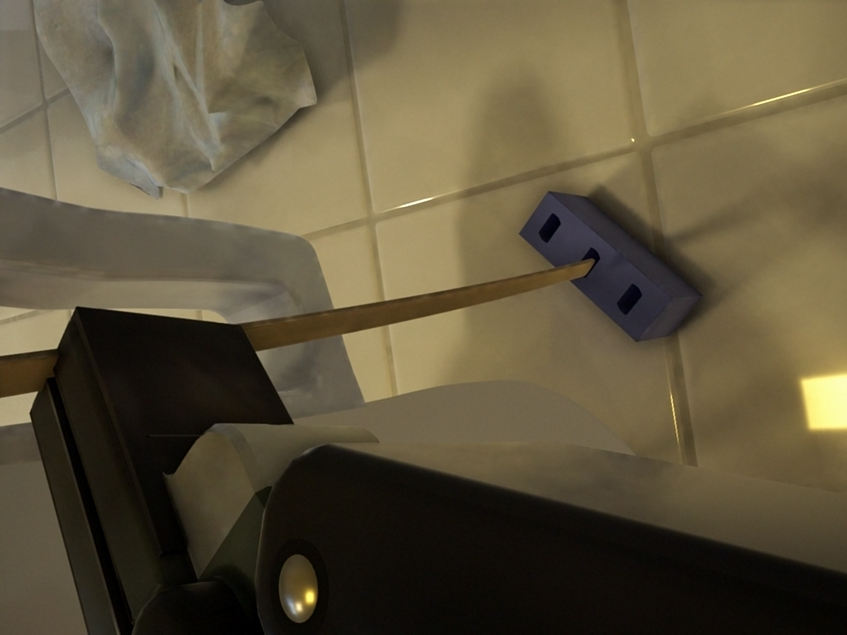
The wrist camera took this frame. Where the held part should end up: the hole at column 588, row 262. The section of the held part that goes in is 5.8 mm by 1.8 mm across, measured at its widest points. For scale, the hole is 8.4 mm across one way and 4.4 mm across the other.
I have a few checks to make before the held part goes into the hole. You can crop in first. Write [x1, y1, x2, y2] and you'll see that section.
[520, 200, 670, 350]
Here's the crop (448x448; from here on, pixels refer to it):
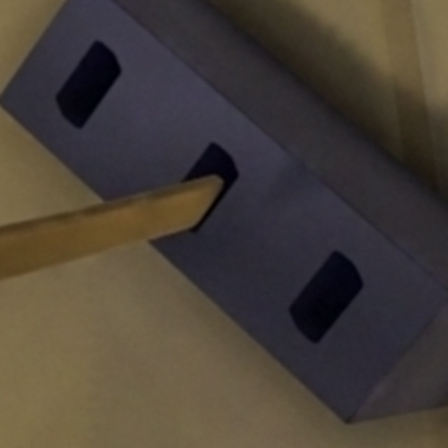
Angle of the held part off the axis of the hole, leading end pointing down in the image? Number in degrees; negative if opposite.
-4
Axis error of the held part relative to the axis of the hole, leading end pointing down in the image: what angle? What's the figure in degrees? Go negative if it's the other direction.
-4
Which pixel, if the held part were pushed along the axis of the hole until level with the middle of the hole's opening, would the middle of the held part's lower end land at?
[262, 200]
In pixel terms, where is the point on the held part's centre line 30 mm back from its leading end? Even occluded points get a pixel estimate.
[71, 224]
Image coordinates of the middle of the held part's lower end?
[205, 200]
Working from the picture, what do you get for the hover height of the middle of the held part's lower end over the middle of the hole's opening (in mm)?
12 mm
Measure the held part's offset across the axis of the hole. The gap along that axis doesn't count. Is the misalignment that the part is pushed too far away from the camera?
No
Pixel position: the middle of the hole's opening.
[203, 187]
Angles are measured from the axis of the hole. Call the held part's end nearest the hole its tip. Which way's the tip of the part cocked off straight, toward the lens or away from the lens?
Away
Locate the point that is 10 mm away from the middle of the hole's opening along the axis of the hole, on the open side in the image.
[155, 187]
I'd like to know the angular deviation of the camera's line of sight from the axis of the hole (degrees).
26 degrees
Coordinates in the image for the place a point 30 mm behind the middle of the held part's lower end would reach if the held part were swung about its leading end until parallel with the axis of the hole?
[42, 201]
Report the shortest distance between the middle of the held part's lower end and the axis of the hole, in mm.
6 mm
